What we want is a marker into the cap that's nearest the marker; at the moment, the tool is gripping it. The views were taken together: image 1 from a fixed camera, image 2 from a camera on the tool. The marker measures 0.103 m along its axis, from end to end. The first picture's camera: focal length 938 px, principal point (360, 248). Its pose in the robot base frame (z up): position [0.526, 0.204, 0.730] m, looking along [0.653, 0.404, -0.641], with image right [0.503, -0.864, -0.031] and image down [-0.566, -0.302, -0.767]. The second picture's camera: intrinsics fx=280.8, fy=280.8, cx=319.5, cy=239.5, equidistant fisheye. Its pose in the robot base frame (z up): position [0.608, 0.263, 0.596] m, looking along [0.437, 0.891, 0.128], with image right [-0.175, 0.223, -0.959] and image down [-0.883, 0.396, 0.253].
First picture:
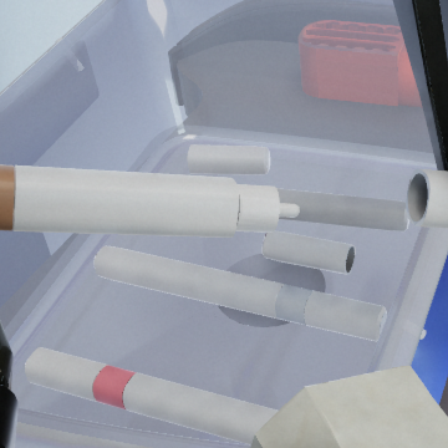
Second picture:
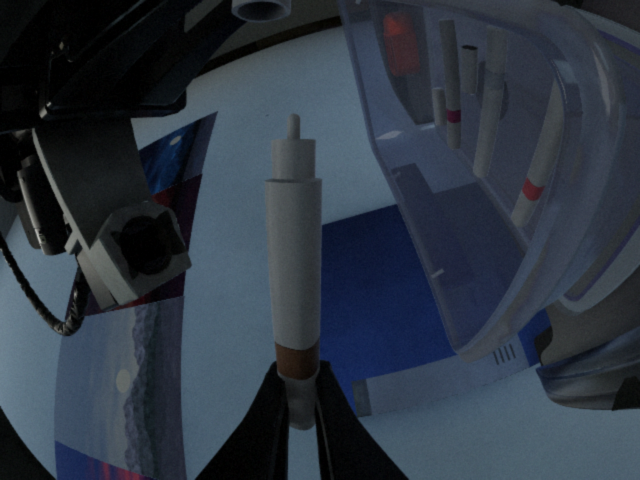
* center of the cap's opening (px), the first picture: (417, 197)
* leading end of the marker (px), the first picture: (299, 210)
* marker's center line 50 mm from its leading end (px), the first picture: (67, 200)
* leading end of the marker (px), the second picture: (294, 113)
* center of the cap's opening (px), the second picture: (261, 11)
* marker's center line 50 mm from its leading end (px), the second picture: (296, 306)
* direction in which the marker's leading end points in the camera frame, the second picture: [0.01, -0.95, -0.32]
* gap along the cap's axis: 25.7 mm
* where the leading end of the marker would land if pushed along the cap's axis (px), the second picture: (295, 13)
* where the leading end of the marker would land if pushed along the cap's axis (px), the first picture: (404, 217)
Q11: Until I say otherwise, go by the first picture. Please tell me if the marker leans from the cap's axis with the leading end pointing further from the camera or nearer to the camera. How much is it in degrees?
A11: further, 2°
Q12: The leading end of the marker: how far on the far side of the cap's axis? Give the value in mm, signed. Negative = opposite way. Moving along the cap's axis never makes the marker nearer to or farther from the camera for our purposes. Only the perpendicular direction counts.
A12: 6.6
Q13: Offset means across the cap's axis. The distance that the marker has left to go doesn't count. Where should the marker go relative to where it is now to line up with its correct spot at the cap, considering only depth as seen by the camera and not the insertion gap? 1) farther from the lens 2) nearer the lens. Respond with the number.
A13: 2
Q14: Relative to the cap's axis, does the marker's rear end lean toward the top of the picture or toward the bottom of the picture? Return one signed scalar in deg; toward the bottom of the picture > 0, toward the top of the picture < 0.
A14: 1
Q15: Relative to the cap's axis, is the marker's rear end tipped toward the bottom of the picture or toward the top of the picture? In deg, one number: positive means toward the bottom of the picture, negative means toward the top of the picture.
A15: 1
